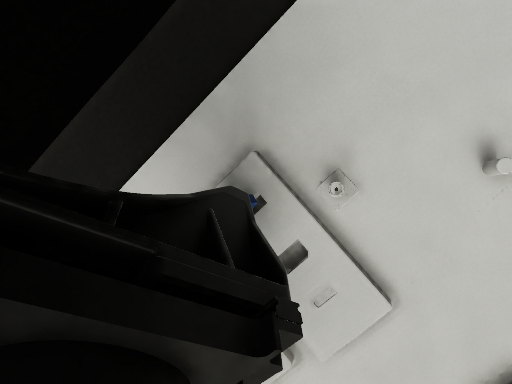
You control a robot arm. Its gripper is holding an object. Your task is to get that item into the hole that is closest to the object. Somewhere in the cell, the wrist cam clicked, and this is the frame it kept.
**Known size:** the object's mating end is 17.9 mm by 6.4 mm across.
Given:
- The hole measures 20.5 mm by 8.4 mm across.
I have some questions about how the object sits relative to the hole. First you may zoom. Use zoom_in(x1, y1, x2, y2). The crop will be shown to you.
zoom_in(190, 150, 290, 250)
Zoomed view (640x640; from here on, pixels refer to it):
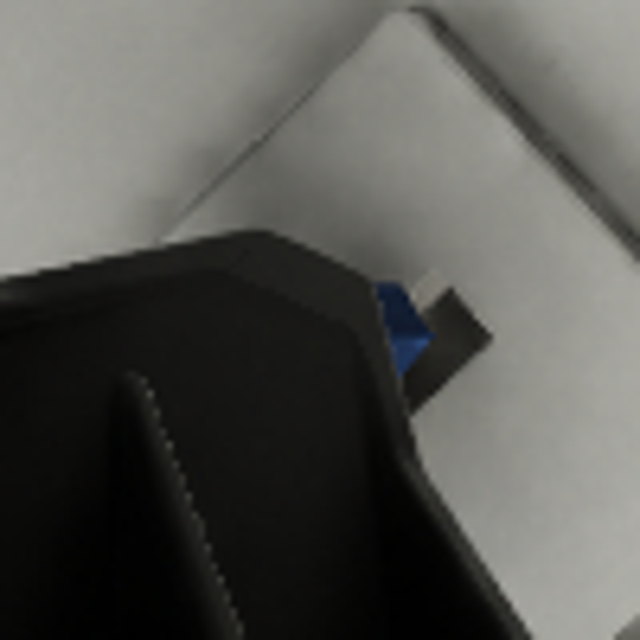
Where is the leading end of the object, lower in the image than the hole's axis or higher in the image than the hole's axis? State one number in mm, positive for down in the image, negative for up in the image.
-0.4
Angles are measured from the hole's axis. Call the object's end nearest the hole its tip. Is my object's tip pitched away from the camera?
No.
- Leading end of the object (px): (365, 374)
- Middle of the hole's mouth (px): (386, 377)
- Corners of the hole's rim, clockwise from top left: (281, 415), (435, 269), (494, 337), (338, 483)
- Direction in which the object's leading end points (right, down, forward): [0.70, 0.02, 0.71]
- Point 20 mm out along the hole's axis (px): (315, 386)
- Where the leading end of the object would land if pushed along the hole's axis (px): (382, 372)
